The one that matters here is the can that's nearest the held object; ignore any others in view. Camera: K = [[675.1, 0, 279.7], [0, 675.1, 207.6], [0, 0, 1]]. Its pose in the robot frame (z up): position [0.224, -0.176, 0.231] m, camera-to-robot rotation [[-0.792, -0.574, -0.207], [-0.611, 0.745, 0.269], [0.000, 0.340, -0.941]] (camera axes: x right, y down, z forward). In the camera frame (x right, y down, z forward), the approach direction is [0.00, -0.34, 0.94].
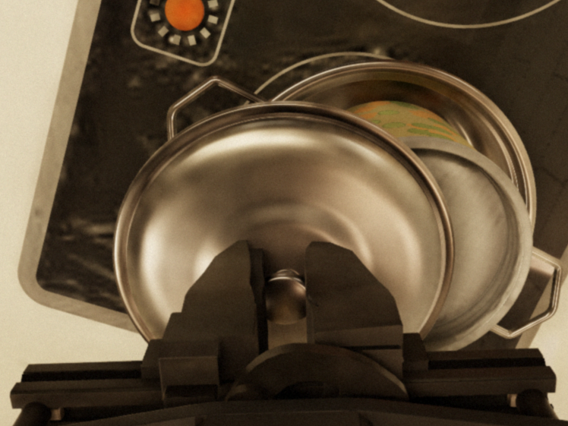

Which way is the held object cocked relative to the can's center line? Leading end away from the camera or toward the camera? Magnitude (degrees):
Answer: toward, 4°

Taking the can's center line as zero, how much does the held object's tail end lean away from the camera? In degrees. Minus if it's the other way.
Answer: 4

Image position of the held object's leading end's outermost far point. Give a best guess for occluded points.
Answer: [320, 396]

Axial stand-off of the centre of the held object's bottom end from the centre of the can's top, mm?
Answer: 4.4 mm

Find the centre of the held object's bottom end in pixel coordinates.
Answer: [284, 265]

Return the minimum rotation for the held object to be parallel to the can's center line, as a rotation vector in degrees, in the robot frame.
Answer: [3, 3, 0]

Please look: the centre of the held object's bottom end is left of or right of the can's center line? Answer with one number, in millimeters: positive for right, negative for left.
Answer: -33.7

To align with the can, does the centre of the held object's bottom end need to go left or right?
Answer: right

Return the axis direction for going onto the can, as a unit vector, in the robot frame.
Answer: [0.00, 0.00, -1.00]

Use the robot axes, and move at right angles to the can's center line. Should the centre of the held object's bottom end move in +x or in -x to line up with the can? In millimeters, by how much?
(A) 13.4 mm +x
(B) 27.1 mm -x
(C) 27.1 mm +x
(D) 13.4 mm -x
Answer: B

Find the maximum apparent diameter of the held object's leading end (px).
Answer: 341 px

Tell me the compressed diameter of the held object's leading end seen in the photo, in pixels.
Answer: 298 px

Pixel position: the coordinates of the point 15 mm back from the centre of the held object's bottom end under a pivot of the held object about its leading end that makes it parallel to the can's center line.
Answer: [284, 290]

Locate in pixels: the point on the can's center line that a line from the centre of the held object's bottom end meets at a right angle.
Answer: [413, 264]

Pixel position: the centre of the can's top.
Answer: [410, 257]

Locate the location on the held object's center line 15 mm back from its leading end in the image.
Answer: [284, 295]

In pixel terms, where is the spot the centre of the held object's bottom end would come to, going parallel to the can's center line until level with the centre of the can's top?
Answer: [284, 258]

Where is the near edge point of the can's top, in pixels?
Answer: [388, 141]

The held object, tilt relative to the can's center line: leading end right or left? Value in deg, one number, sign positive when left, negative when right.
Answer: -1

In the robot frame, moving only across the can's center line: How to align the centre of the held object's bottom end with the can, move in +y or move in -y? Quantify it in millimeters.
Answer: -y, 21.4 mm

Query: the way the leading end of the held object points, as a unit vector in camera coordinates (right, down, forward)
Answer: [0.00, -0.41, 0.91]
